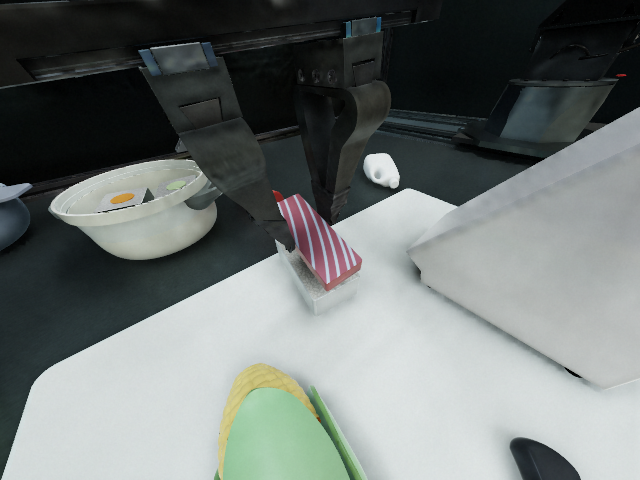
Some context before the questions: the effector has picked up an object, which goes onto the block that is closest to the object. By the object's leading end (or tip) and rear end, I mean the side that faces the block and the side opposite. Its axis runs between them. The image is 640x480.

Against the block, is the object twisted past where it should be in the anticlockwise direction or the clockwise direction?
anticlockwise

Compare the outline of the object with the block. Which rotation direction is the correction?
Clockwise

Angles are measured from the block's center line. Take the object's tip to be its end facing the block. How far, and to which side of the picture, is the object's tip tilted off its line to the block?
2.8° to the right

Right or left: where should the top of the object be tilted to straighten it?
right

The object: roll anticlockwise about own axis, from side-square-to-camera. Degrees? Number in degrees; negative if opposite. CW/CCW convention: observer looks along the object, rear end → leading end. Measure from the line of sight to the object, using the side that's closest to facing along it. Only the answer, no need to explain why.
24.2

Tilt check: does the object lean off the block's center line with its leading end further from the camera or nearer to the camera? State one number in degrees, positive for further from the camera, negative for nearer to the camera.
10.7

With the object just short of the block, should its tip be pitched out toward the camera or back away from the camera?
Out toward the camera
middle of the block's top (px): (312, 254)
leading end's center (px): (311, 240)
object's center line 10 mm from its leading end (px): (309, 230)
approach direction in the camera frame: [0.04, 0.75, 0.66]
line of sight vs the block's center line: 44.9 degrees
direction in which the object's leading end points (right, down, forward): [0.07, 0.61, 0.79]
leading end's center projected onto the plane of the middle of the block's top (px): (312, 254)
